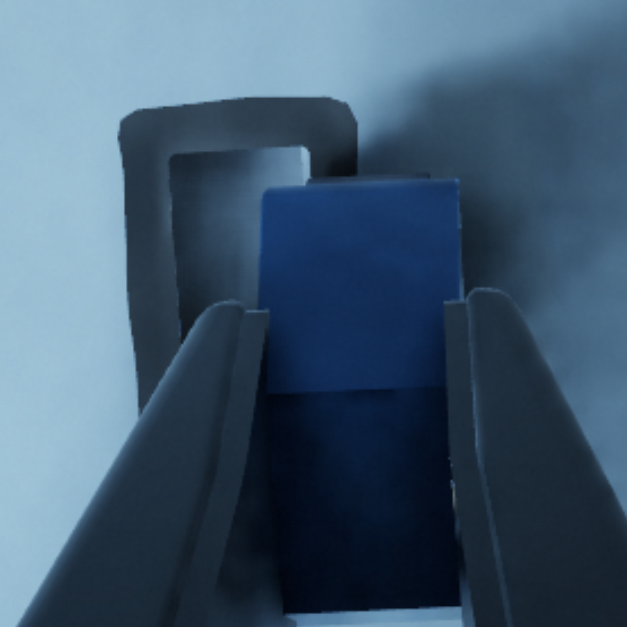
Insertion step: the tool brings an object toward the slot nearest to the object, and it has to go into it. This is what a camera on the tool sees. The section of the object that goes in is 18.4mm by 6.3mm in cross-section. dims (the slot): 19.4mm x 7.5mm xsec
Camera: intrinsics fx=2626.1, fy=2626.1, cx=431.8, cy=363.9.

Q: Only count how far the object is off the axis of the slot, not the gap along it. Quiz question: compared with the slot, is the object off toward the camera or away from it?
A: Away from it
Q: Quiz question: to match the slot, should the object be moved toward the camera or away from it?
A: Toward it
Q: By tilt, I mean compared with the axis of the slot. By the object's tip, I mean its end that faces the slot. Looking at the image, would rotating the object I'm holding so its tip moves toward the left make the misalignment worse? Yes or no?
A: No
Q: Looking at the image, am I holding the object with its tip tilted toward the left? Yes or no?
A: No
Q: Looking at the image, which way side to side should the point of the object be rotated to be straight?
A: Left
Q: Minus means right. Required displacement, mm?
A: 6.3 mm
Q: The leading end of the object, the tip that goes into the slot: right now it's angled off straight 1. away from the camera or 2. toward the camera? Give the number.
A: 1
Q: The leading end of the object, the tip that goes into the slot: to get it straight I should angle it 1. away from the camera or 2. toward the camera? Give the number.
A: 2
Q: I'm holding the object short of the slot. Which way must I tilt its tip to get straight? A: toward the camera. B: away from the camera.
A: A
